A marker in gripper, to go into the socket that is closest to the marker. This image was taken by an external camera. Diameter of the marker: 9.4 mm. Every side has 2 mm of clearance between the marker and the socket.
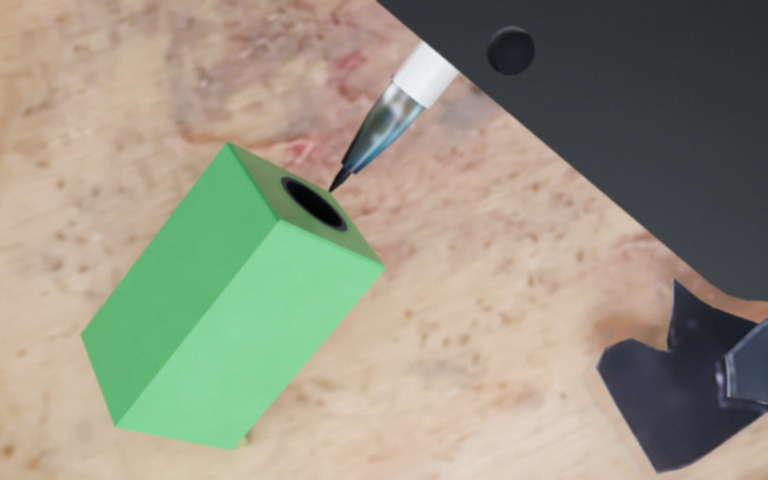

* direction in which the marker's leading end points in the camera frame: [-0.63, 0.74, 0.23]
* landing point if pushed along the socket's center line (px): [320, 203]
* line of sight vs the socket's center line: 75°
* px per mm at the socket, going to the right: 5.2
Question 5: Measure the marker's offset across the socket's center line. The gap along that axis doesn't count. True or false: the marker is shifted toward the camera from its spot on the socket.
False
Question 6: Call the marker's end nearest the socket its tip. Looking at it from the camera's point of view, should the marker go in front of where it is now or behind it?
front
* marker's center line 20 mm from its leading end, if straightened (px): [392, 113]
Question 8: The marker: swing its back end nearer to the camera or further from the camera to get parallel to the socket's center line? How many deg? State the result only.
1° nearer
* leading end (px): [328, 192]
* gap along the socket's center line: 2.8 mm
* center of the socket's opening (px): [314, 204]
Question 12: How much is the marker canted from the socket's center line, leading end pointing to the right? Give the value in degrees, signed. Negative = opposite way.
0
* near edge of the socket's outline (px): [308, 211]
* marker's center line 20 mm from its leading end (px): [393, 113]
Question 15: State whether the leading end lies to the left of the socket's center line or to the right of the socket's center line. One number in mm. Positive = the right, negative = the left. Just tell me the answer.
0.8
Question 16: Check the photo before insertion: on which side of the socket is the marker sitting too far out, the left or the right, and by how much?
The right, 0.8 mm
